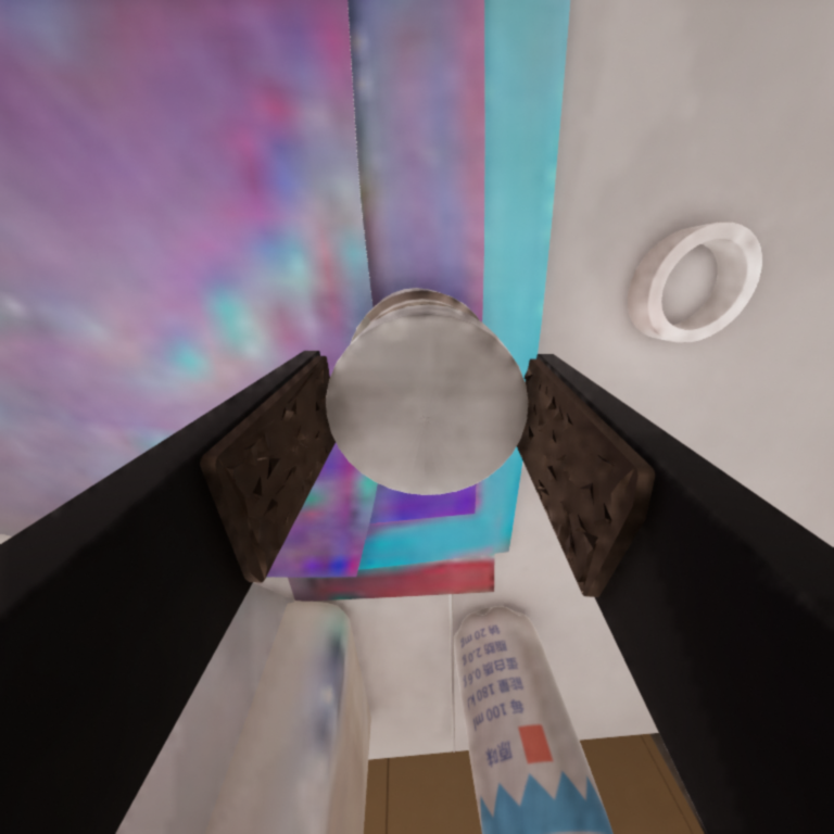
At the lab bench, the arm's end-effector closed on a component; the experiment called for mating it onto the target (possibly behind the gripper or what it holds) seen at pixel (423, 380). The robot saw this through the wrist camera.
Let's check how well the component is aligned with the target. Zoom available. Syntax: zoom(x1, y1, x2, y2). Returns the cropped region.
zoom(270, 220, 550, 500)
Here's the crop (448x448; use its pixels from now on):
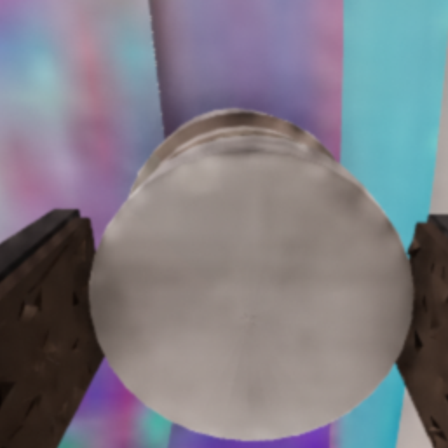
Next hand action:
Tilt the component's back end 6° to the right and 3° nearer to the camera, pivoting on its leading end. Shift the component 2 mm nearer to the camera. Then guide it straight on.
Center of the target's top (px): [246, 257]
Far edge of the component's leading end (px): [276, 389]
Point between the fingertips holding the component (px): [249, 289]
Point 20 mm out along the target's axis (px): [255, 295]
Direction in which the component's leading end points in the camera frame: [0.04, -0.47, 0.88]
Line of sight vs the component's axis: 24°
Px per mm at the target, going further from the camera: 5.0
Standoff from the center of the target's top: 7 mm
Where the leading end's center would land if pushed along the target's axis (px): [247, 267]
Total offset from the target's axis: 2 mm
